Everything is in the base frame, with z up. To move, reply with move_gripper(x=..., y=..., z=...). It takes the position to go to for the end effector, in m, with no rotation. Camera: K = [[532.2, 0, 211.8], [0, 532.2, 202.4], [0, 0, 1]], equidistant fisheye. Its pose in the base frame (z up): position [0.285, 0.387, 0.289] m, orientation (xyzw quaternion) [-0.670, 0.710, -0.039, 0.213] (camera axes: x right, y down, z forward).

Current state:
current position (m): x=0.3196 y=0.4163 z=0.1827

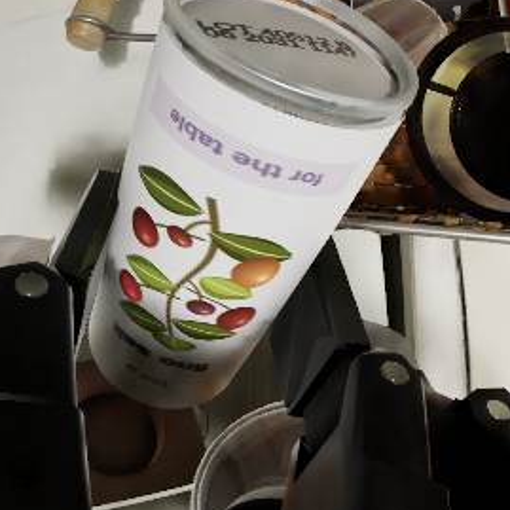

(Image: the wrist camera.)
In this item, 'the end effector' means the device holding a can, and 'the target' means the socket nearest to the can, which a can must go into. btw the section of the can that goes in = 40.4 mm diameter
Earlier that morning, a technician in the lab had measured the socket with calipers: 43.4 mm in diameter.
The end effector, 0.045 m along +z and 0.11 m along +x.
move_gripper(x=0.4296, y=0.4163, z=0.2277)
